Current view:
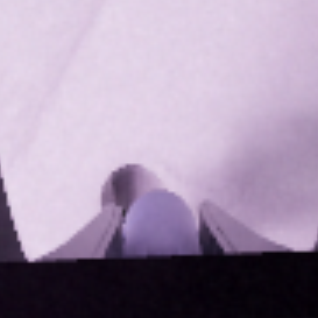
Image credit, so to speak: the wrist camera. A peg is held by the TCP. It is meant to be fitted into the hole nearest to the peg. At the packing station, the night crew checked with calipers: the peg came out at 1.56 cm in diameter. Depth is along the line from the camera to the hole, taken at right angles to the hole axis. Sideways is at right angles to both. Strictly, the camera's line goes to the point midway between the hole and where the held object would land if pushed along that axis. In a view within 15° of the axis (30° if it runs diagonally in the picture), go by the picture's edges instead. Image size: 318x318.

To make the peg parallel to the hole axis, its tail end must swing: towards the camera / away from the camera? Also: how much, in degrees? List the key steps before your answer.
If it were straight, the peg would be seen about 23° from end-on
It's seen about 13° from end-on
Its tail end leans 23 - 13 = 10° towards the camera, so its leading end points away from the camera
=> away, 10°
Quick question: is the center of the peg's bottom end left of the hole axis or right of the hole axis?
right
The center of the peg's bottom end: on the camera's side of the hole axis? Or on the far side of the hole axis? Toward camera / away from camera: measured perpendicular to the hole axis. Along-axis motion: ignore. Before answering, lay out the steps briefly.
Leading end at [160, 232], hole at [135, 203]
Gap along the axis ≈ 24.2 mm
Pushed straight in, it lands at [174, 188]
Its miss has a component of 32.2 px towards the camera
Scale that way ≈ 4.48 px/mm
Offset = 32.2 / 4.48 = 7.2 mm
=> camera's side
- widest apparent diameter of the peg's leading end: 89 px
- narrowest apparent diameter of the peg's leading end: 74 px
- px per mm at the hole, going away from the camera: 4.5
